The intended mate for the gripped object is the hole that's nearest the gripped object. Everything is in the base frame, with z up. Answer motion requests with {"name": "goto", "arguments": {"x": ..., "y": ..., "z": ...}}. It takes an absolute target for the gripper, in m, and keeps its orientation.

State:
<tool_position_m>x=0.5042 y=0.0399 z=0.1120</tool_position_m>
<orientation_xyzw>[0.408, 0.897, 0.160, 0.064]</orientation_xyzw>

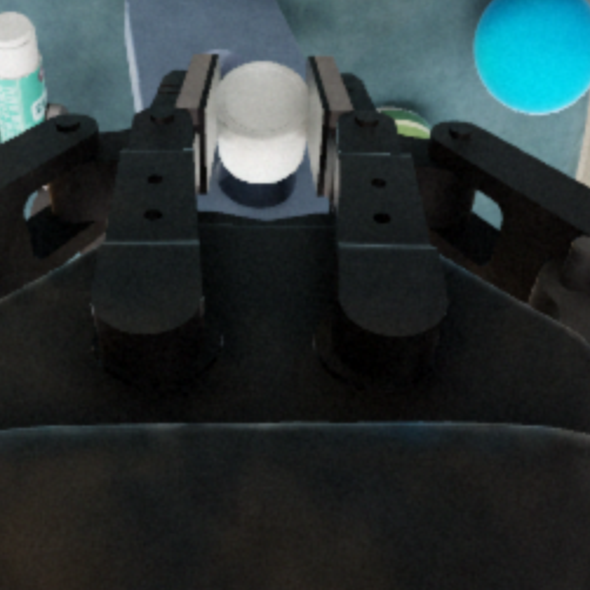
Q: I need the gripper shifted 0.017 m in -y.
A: {"name": "goto", "arguments": {"x": 0.5042, "y": 0.0229, "z": 0.1120}}
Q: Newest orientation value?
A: [0.408, 0.897, 0.160, 0.064]
